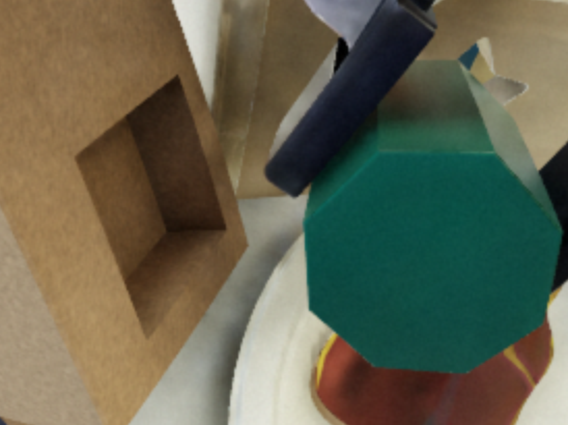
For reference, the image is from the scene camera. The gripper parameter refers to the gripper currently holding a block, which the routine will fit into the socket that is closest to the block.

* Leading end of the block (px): (319, 201)
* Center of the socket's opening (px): (165, 199)
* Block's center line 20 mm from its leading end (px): (432, 204)
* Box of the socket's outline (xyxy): [74, 73, 227, 341]
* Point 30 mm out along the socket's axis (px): (307, 193)
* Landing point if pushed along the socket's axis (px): (162, 207)
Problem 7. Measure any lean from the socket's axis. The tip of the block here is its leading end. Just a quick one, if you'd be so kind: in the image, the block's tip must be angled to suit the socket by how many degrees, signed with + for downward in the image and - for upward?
+2°
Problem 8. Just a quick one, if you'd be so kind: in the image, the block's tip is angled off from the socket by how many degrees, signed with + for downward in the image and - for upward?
-2°
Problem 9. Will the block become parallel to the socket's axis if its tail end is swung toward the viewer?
Yes
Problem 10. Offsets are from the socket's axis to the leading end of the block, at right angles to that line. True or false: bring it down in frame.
False
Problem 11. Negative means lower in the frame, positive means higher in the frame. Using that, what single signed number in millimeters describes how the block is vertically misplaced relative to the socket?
-1.5 mm
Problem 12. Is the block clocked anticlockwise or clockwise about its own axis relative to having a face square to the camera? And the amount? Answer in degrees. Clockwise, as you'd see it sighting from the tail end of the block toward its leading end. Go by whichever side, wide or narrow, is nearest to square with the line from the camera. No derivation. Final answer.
Anticlockwise, 30°
